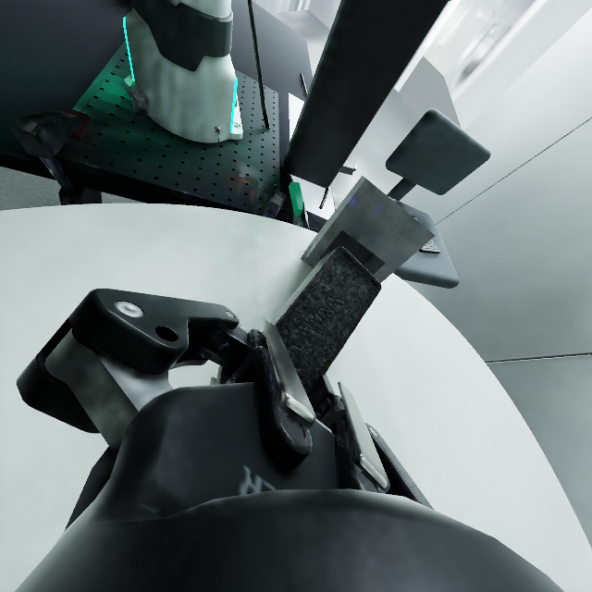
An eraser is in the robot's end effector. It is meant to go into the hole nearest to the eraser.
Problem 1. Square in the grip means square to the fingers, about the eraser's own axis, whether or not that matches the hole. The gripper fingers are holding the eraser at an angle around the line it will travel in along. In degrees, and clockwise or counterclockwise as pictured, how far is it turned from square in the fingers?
3 degrees, clockwise
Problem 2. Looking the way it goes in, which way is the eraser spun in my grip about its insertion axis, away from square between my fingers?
Clockwise
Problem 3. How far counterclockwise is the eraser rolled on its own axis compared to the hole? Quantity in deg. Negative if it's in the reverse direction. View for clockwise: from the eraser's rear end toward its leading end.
-5
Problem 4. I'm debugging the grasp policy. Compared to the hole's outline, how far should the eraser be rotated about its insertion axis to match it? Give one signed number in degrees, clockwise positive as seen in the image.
-5°
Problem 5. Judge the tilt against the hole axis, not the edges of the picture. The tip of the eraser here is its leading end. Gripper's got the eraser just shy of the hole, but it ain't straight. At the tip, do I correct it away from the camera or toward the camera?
Away
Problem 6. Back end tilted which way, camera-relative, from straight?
Away from the camera.
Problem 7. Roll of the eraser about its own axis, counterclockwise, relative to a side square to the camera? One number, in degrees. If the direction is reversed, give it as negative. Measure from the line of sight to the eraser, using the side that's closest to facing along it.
-18
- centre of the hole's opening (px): [351, 260]
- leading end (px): [352, 269]
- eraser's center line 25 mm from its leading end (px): [335, 291]
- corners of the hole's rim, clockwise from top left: [341, 229], [385, 263], [359, 287], [319, 258]
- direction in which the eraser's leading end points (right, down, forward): [0.61, -0.75, 0.27]
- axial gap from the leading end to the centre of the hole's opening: 19.4 mm
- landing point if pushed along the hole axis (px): [351, 260]
